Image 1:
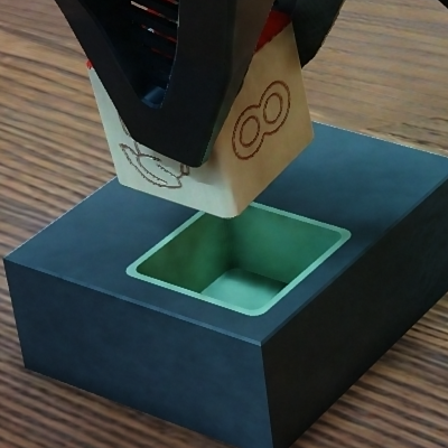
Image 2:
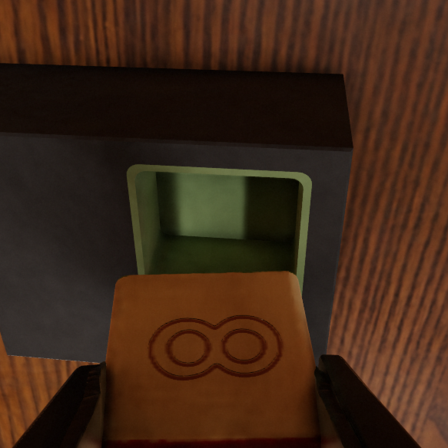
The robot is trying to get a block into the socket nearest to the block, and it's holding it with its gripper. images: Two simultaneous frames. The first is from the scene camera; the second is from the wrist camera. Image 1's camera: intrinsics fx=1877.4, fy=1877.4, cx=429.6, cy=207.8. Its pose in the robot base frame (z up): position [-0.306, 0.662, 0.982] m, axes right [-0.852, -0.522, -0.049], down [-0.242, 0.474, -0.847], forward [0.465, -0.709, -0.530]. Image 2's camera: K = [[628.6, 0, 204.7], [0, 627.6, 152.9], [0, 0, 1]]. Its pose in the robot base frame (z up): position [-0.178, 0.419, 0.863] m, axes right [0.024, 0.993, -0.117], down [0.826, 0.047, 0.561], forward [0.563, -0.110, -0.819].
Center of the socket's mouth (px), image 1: (239, 252)
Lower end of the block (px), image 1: (217, 160)
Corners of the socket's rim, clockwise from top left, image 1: (130, 270), (224, 197), (346, 234), (256, 312)
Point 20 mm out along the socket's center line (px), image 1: (229, 170)
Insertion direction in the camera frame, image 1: [0.05, 0.85, 0.53]
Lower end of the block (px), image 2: (207, 332)
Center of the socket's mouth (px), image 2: (218, 238)
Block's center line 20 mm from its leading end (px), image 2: (211, 437)
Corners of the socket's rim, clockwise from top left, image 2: (133, 170), (304, 179), (294, 299), (146, 288)
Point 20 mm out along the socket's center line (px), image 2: (207, 314)
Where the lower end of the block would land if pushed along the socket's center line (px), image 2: (219, 248)
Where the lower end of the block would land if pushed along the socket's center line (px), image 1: (228, 249)
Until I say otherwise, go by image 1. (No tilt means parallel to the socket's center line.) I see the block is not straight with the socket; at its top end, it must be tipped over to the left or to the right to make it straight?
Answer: It must be tipped to the right.
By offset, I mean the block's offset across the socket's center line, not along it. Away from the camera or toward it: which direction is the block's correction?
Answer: Toward the camera.
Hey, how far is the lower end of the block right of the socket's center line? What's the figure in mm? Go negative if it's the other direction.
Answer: -2
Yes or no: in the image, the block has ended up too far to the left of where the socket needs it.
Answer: Yes
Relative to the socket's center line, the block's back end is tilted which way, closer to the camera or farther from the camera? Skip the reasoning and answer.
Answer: Closer
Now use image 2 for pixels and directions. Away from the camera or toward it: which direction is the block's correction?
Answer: Toward the camera.
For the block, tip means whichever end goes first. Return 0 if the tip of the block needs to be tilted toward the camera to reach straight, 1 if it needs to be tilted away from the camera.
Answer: 0
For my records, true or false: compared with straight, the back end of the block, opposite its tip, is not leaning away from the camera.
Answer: True
